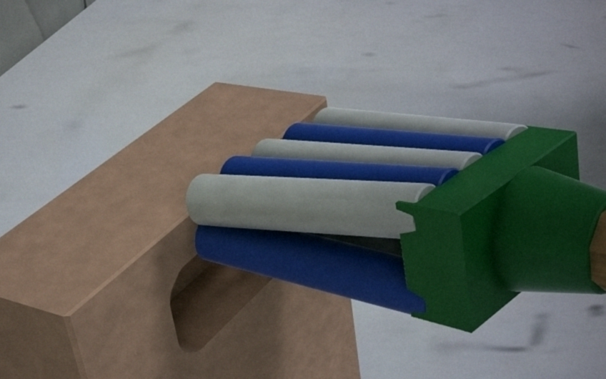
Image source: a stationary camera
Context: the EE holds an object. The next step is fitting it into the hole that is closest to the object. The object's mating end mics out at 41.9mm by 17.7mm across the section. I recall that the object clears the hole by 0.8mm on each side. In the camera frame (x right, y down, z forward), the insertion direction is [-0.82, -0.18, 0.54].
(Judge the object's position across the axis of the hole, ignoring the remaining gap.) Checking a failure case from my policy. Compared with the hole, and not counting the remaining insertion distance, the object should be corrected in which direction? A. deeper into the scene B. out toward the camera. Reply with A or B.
A
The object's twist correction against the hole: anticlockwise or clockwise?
The twist correction is anticlockwise.
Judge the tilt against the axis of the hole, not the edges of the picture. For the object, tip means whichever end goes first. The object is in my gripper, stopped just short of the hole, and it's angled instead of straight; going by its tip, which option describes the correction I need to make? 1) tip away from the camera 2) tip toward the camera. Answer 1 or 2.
2
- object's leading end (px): [268, 179]
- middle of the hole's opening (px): [239, 264]
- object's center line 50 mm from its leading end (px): [507, 225]
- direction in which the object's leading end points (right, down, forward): [-0.70, -0.17, 0.69]
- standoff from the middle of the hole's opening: 11.2 mm
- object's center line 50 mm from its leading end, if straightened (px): [533, 229]
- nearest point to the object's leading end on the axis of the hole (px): [286, 275]
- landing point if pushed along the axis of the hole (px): [218, 170]
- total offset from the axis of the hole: 21.8 mm
